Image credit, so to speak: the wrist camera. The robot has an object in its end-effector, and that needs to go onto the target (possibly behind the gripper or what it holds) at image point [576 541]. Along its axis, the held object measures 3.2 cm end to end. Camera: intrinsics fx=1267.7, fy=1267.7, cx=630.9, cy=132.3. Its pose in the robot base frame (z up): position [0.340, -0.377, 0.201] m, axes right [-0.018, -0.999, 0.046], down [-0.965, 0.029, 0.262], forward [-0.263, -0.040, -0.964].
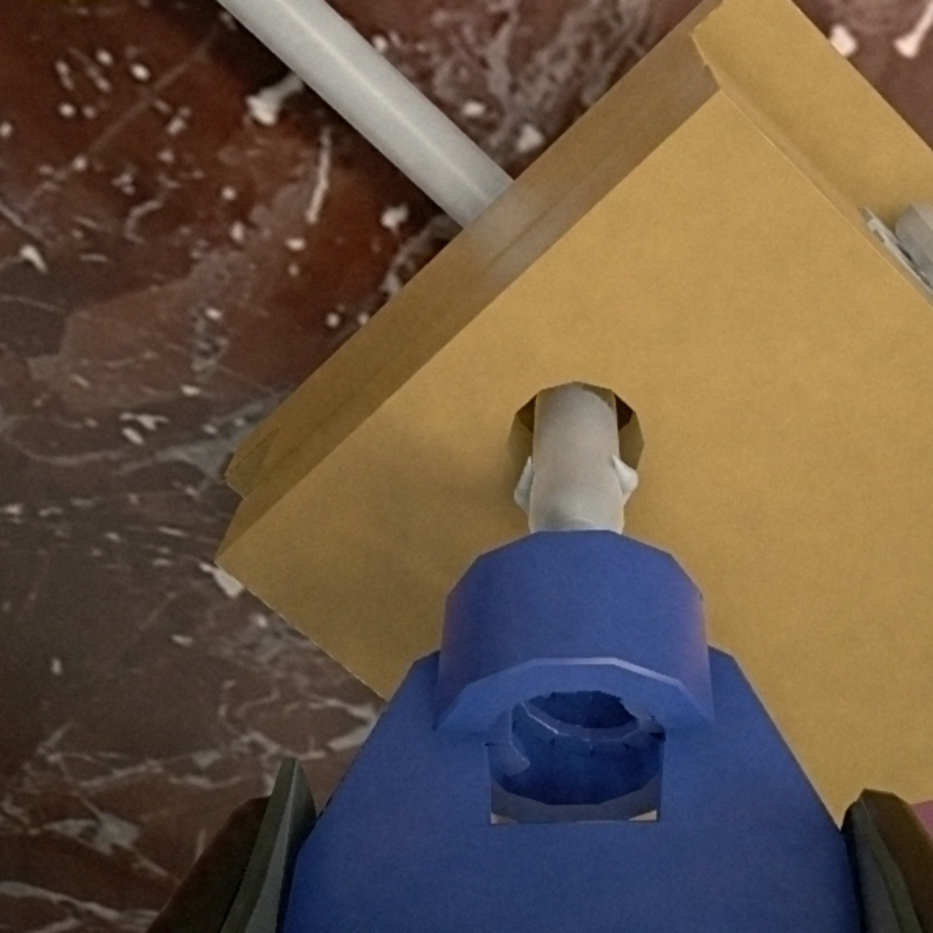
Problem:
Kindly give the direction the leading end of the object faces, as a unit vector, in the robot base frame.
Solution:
[0.28, -0.01, -0.96]
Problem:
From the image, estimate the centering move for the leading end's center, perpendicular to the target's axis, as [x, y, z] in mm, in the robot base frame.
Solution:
[-2.6, -0.2, 0.0]
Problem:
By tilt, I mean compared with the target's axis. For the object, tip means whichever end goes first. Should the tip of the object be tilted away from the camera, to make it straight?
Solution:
Yes
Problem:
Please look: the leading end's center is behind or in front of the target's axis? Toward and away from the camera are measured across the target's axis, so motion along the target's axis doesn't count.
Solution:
in front
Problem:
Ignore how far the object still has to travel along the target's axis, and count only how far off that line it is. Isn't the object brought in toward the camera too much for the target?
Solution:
Yes
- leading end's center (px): (574, 612)
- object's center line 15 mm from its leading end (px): (574, 784)
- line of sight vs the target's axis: 33.1°
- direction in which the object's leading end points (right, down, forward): [-0.03, -0.52, 0.85]
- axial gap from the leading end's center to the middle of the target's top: 14.3 mm
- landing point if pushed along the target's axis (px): (574, 517)
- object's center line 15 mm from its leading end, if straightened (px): (575, 742)
